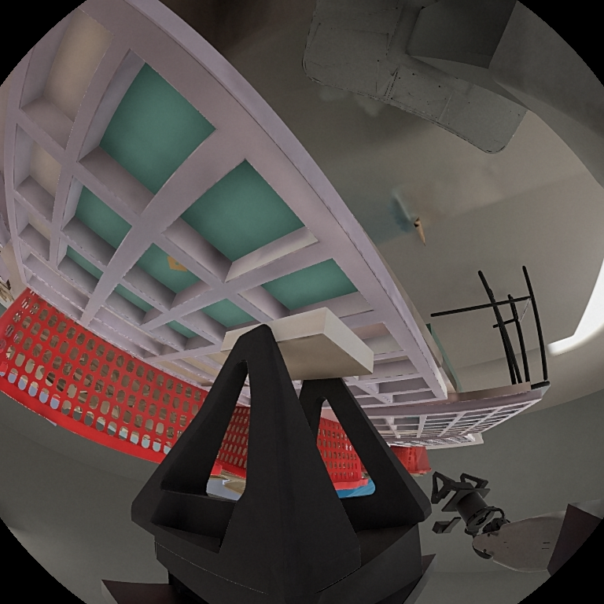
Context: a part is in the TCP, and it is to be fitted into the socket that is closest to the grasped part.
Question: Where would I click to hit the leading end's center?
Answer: [297, 342]

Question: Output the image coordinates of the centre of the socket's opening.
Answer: [304, 301]

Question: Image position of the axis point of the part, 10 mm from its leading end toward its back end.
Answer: [293, 364]

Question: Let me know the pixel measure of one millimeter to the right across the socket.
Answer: 2.0

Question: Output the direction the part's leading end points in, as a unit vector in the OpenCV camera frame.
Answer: [0.16, -0.82, 0.55]

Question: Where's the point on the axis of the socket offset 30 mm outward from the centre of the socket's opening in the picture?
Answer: [294, 357]

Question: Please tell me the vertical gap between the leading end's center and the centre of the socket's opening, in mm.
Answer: 26

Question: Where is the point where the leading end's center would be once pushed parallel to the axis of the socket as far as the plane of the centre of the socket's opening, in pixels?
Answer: [306, 292]

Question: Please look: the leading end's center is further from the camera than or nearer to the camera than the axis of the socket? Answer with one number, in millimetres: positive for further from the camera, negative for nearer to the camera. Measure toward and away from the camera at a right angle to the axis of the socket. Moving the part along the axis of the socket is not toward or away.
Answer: -8

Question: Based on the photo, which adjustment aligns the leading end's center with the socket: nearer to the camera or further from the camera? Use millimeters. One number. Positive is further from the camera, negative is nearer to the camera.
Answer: 8

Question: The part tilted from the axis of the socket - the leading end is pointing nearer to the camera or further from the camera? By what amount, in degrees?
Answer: 1° nearer

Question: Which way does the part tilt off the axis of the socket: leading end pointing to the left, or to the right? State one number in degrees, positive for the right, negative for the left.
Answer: 1

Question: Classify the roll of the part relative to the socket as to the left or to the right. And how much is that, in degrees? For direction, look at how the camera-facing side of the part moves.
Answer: 1° left
